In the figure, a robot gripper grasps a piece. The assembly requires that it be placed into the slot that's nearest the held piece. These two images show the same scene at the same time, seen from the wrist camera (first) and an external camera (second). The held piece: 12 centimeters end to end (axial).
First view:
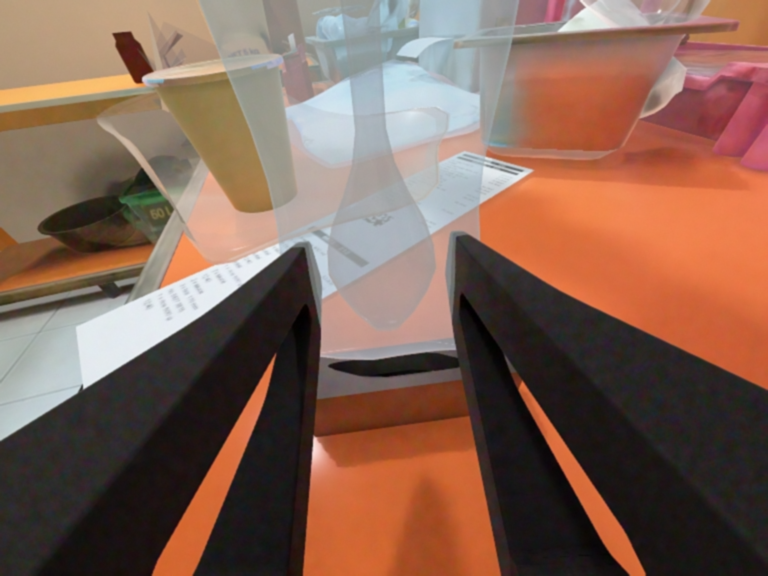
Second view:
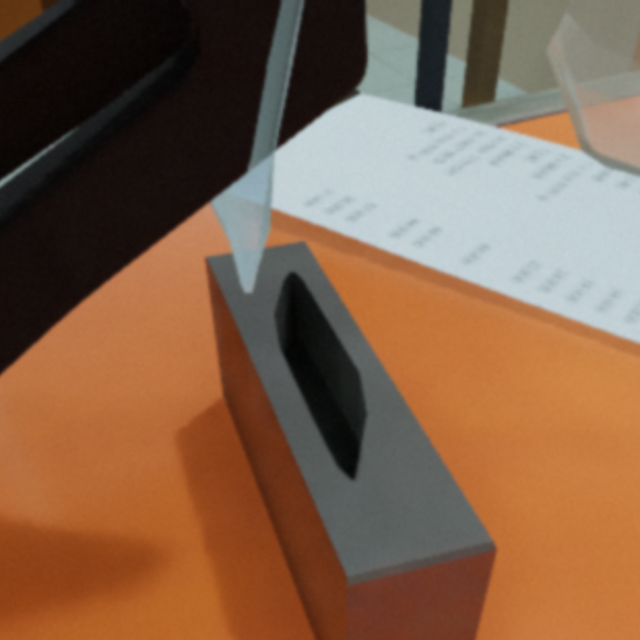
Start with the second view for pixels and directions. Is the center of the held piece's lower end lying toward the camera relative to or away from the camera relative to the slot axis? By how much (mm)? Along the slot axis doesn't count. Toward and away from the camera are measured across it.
away, 1.1 mm

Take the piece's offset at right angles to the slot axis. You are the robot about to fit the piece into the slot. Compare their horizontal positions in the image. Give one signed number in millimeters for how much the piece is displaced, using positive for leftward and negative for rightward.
+11.3 mm

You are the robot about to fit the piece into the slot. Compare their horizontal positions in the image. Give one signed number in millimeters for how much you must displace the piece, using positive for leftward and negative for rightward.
-11.3 mm

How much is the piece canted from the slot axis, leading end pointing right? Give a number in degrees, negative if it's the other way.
-12

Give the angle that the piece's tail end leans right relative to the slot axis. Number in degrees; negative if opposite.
12
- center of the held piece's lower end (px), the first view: (389, 353)
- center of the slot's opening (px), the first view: (400, 363)
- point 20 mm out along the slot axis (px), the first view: (397, 326)
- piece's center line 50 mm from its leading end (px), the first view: (372, 154)
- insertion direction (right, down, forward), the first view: [0.08, 0.74, 0.67]
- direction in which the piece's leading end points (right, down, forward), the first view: [0.07, 0.86, 0.50]
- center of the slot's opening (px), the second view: (318, 360)
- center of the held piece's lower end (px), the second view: (221, 197)
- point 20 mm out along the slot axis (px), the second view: (316, 216)
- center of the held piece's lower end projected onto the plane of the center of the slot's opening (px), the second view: (239, 360)
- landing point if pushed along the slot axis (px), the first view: (393, 393)

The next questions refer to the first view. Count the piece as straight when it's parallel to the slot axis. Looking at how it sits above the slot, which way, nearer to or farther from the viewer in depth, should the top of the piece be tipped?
Toward the viewer

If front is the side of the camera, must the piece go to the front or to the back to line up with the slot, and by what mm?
To the back, 11.0 mm.
